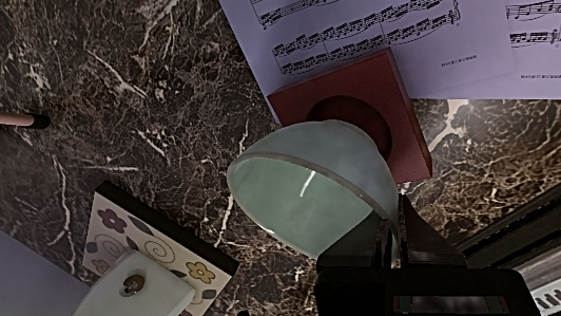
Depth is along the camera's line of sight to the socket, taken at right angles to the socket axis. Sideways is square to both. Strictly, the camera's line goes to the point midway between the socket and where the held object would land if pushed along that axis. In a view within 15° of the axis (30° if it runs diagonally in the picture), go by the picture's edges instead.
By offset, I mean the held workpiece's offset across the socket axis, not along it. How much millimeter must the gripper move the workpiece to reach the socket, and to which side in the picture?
1.6 mm to the left

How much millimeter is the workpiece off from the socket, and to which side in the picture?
1.6 mm to the right

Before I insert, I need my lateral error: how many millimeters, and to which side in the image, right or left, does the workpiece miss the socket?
1.6 mm, right

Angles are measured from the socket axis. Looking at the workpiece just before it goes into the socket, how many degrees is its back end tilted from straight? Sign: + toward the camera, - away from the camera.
-18°

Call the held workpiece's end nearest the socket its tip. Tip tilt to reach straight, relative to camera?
18° away from the camera.

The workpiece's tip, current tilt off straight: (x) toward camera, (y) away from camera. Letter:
x
